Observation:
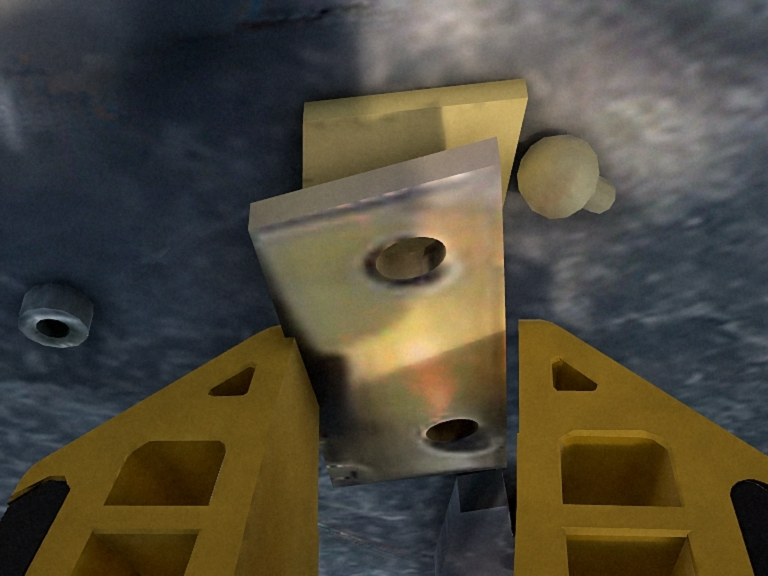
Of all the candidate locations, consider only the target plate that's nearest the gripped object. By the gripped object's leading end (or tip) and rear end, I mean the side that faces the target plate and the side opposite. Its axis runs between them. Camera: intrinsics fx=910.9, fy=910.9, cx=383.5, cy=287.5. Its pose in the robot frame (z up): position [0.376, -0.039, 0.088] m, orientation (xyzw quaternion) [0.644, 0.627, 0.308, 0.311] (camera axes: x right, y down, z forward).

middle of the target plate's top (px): [392, 280]
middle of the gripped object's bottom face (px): [397, 341]
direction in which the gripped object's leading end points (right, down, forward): [-0.01, -0.80, 0.60]
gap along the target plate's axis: 15.9 mm
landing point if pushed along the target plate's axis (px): [395, 248]

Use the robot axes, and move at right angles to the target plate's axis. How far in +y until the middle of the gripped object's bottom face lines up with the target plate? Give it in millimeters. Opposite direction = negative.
-0.5

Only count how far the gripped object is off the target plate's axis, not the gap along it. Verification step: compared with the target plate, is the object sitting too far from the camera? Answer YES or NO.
NO

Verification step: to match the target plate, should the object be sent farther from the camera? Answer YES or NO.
YES

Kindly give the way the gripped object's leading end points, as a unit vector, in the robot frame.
[-0.02, 0.00, -1.00]

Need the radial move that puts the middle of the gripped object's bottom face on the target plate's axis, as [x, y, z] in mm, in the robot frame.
[7.2, -0.5, 0.0]

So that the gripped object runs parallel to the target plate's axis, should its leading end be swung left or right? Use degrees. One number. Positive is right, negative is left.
0

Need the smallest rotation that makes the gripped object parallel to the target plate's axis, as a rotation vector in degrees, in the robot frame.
[0, -1, 0]

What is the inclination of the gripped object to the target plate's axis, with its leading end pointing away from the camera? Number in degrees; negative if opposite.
-1

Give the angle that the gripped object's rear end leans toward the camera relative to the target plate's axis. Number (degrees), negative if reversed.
-1
